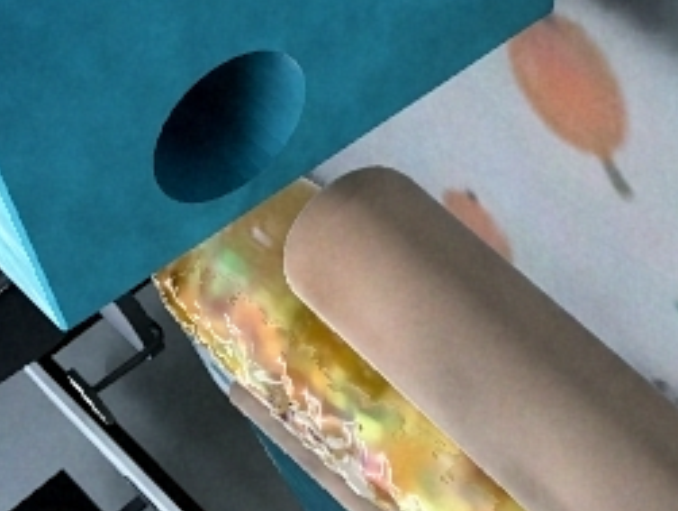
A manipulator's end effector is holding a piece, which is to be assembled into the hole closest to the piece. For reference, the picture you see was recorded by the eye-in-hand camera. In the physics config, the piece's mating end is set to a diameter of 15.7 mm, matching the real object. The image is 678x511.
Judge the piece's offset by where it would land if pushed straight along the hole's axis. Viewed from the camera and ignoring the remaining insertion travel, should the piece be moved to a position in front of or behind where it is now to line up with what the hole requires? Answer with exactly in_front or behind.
in_front

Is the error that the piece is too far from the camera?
Yes

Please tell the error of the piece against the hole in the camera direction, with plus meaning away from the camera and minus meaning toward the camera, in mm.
+7.3 mm
